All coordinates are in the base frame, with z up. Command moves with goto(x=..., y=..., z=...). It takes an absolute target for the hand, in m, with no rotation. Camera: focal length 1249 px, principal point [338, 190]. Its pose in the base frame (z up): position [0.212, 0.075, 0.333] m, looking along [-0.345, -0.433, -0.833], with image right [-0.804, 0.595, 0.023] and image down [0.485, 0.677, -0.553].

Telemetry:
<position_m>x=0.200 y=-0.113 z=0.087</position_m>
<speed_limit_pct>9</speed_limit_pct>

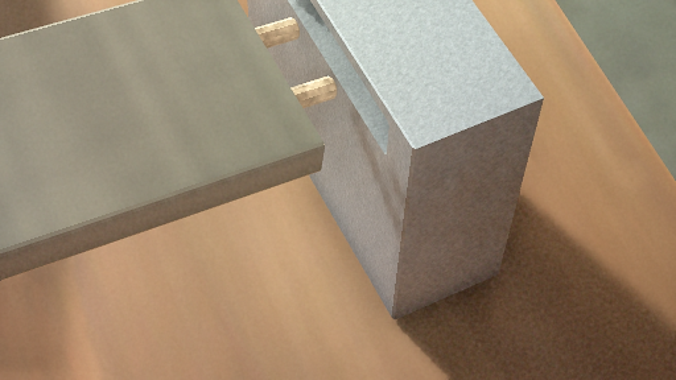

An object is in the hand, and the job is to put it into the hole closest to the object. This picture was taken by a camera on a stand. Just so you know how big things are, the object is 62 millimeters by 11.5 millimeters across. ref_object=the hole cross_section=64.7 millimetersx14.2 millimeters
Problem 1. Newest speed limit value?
9%
